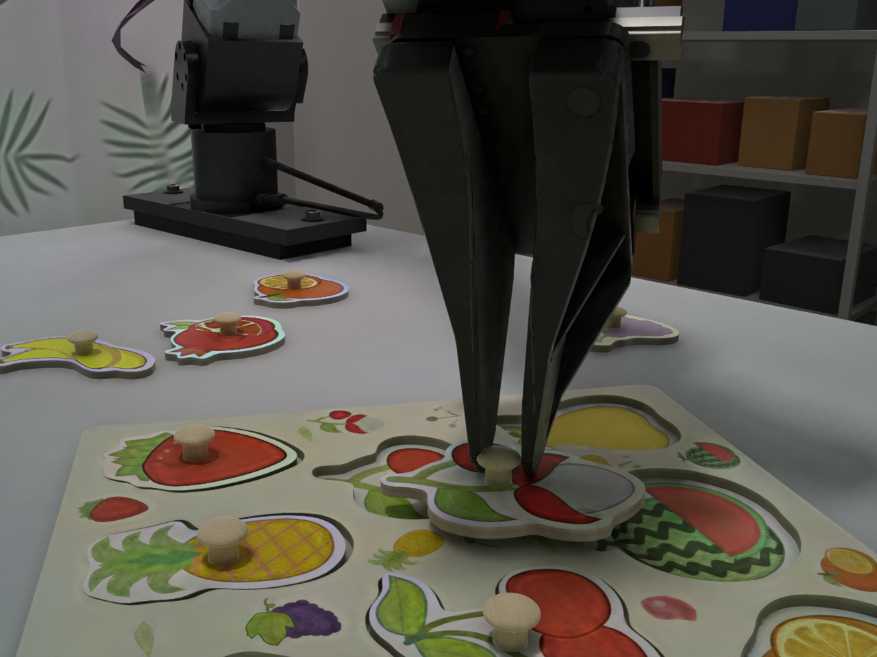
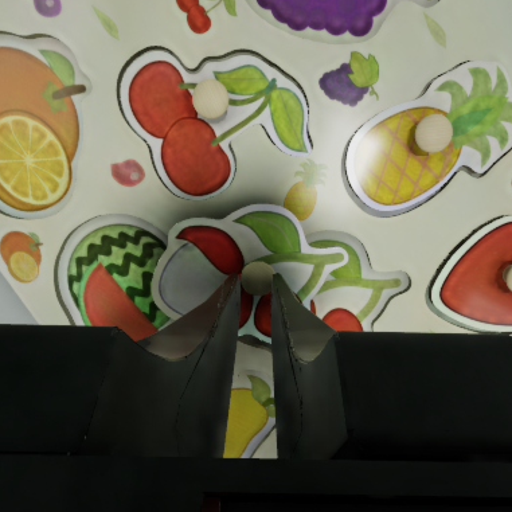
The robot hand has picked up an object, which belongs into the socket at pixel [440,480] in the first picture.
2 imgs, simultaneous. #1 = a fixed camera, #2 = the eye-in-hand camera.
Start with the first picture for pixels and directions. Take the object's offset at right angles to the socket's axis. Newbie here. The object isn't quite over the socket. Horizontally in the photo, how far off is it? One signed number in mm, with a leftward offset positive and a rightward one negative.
-22 mm

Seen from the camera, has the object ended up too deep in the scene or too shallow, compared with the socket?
Too shallow
